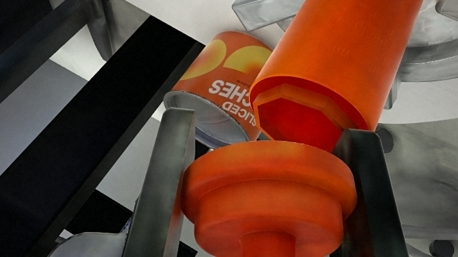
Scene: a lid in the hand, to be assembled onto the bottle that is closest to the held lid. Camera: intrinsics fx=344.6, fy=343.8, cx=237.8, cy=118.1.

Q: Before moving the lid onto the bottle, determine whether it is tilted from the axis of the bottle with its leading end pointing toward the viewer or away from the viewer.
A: away
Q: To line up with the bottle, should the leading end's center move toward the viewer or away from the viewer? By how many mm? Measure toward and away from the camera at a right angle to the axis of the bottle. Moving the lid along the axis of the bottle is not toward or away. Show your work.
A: Leading end at (266, 186), bottle at (299, 131)
Gap along the axis ≈ 22.5 mm
Pushed straight on, it lands at (308, 108)
Its miss has a component of 24.7 px toward the viewer
Scale that way ≈ 2.08 px/mm
Offset = 24.7 / 2.08 = 11.9 mm
Answer: away, 11.9 mm
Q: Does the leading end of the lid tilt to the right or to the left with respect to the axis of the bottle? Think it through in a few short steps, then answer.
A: Leading end at (266, 186)
10 mm back along its center line: (266, 233)
If it were straight, that would be at (244, 229)
The difference has a component of 21.8 px to the right
At about 5.23 px/mm, that's 21.8 / 5.23 = 4.2 mm
Its back end leans asin(4.2 / 10) = 25° that way, so its leading end points to the left
Answer: left
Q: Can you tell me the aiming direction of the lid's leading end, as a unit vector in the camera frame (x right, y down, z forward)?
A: [0.05, -0.78, 0.62]
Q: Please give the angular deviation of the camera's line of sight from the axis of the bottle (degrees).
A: 60°
